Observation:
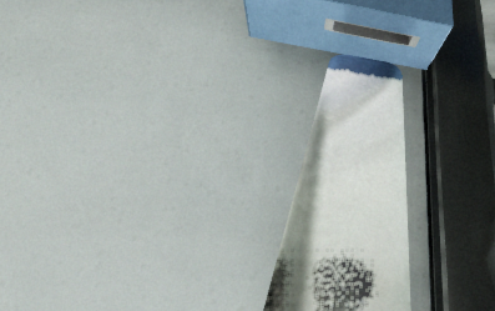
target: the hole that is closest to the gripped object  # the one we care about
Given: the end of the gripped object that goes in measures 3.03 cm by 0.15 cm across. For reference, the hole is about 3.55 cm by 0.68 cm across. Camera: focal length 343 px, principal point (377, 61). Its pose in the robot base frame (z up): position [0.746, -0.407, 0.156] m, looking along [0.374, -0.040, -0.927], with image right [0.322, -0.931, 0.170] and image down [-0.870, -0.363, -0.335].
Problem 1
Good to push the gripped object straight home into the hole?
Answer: No. Tilt the gripped object's rear end 16.2 deg away from the camera, pivoting on its leading end. Then push it straight in.
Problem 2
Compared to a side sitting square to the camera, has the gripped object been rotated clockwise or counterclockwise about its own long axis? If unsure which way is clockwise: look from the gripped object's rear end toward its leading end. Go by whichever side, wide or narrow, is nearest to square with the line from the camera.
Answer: Clockwise
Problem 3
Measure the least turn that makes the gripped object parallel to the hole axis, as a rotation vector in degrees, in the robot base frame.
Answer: [4, -16, 1]
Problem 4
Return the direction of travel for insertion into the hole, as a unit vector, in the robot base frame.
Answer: [0.95, 0.20, -0.25]
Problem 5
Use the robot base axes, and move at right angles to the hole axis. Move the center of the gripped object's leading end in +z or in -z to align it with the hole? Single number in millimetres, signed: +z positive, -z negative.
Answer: -0.1
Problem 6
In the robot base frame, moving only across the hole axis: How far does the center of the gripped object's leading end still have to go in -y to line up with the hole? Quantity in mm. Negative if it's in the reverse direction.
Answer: 0.9
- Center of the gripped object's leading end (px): (366, 59)
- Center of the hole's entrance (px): (372, 33)
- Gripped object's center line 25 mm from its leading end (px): (362, 101)
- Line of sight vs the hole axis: 50.2 deg
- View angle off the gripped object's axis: 38.3 deg
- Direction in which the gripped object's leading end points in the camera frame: [0.04, -0.62, 0.78]
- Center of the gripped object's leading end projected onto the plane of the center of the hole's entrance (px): (370, 33)
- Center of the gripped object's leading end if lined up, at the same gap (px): (369, 59)
